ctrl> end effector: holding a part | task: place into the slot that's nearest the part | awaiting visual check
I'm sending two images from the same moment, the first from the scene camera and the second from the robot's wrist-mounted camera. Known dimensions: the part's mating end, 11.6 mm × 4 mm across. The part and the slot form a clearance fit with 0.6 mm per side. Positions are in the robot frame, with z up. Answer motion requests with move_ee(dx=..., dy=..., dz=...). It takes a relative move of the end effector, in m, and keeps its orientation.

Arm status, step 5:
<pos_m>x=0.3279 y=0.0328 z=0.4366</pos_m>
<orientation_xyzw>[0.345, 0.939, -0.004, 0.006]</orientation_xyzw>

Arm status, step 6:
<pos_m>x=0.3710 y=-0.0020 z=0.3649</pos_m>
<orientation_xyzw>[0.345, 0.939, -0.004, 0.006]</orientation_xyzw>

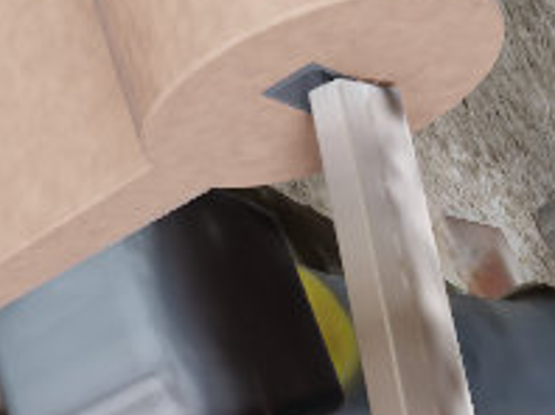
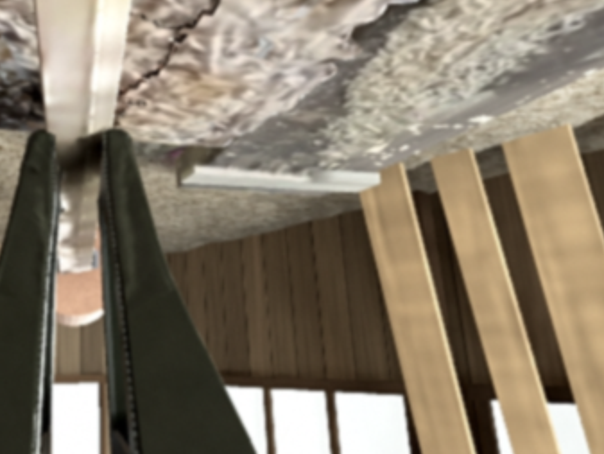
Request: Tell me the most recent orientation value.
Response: [0.345, 0.939, -0.004, 0.006]
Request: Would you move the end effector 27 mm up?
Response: move_ee(dx=0.0000, dy=0.0000, dz=0.0270)
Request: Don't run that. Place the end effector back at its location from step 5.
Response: move_ee(dx=-0.0431, dy=0.0348, dz=0.0717)
